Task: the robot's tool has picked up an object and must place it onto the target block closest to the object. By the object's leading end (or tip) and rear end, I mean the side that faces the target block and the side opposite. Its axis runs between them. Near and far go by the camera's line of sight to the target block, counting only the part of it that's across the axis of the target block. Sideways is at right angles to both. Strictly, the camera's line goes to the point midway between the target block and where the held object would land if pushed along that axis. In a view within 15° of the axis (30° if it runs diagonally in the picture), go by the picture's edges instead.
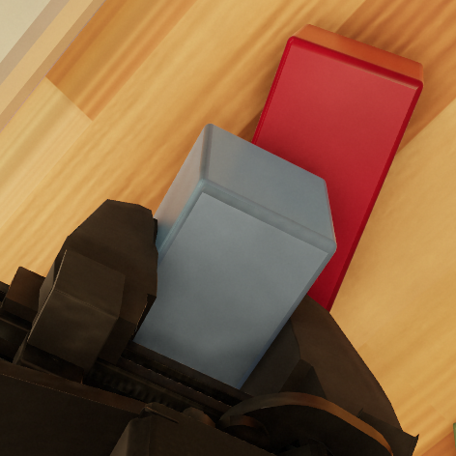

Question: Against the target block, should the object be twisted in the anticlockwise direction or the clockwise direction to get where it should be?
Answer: anticlockwise
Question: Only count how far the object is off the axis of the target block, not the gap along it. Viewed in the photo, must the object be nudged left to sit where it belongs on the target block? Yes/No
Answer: No
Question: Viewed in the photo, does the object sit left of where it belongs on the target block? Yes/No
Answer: Yes
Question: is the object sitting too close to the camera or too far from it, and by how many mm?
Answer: too far from the camera, 22 mm
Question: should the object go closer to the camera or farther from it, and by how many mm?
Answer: closer to the camera, 22 mm
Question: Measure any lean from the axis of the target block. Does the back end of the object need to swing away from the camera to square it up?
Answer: No
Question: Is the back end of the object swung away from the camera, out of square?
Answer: Yes
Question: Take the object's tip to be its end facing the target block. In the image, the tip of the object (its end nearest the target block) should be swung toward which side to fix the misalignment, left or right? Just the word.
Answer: right
